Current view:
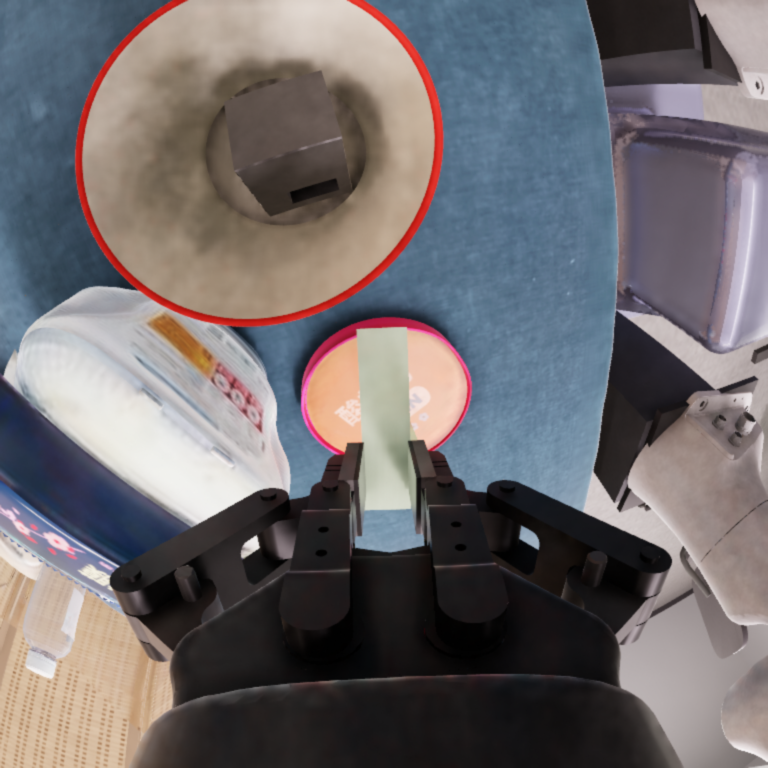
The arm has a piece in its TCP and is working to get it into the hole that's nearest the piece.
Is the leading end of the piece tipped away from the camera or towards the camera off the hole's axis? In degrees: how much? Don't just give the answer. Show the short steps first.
If it were straight, the piece would be seen about 84° from end-on
It's seen about 90° from end-on
Its tail end leans 90 - 84 = 6° away from the camera, so its leading end points towards the camera
So: 6° towards
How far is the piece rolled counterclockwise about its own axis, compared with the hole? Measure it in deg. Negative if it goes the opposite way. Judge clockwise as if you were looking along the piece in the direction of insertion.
2
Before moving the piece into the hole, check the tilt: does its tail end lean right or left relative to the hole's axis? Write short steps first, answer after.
Leading end at (382, 327)
50 mm back along its center line: (387, 449)
If it were straight, that would be at (415, 448)
The difference has a component of 27.2 px left
At about 2.46 px/mm, that's 27.2 / 2.46 = 11.1 mm
Its tail end leans asin(11.1 / 50) = 13° that way, so its leading end points right
So: left
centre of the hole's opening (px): (313, 191)
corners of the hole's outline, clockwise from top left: (286, 193), (336, 178), (339, 189), (292, 203)
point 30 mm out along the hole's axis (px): (329, 252)
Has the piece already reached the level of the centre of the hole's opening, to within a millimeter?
no
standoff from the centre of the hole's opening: 66.2 mm
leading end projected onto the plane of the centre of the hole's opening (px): (341, 182)
